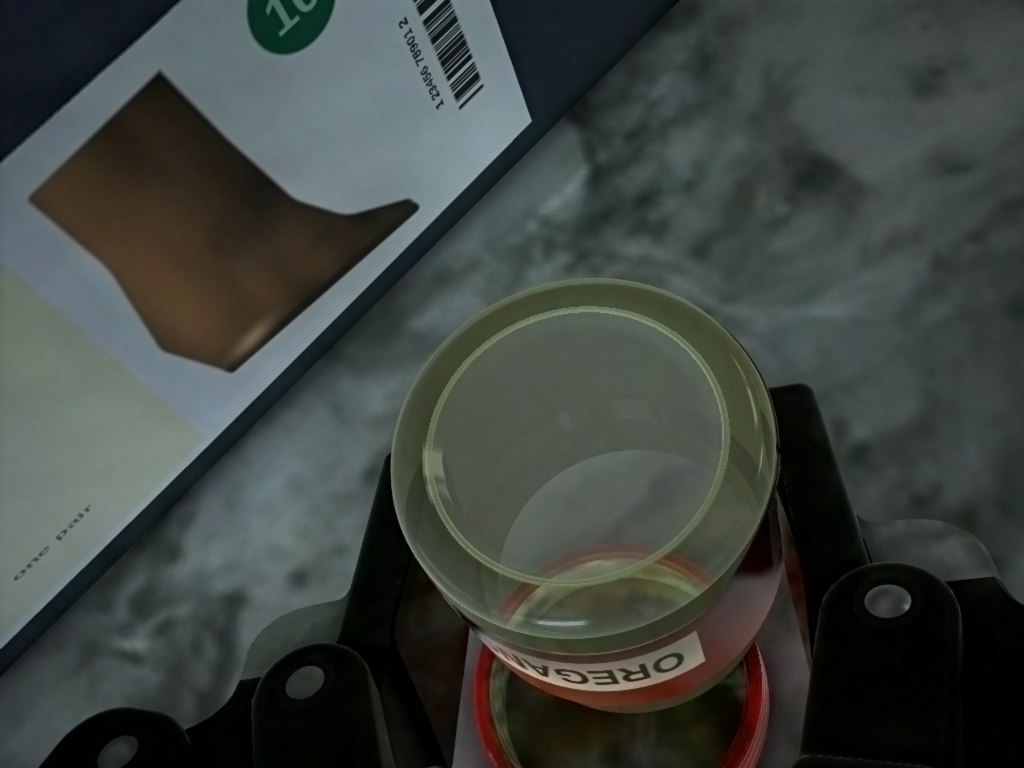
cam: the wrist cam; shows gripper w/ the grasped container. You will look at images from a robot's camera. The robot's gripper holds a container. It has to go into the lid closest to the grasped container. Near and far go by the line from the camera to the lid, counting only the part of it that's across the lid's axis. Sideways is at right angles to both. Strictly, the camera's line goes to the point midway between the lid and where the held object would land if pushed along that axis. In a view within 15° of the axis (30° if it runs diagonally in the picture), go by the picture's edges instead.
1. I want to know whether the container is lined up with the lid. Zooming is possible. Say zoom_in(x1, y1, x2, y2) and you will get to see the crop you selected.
zoom_in(390, 218, 940, 768)
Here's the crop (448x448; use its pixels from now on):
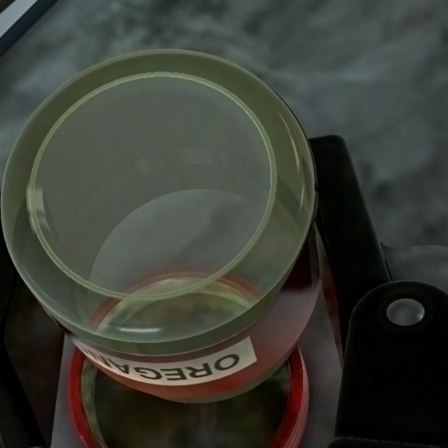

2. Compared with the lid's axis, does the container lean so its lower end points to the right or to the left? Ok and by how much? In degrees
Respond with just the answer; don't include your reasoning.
Left, 1 deg

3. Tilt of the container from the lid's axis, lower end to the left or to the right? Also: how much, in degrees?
Left, 1 deg

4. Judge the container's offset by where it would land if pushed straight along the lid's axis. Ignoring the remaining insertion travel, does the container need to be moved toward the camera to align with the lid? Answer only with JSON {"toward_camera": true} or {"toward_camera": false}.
{"toward_camera": true}

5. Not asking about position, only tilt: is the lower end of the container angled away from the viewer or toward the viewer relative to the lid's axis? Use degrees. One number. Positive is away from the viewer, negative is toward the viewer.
1
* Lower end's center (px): (196, 290)
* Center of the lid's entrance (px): (181, 376)
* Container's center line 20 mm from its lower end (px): (179, 251)
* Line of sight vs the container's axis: 20 deg
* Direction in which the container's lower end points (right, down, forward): [0.22, 0.46, 0.86]
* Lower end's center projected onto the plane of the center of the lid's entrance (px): (204, 307)
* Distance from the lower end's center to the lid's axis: 13.6 mm
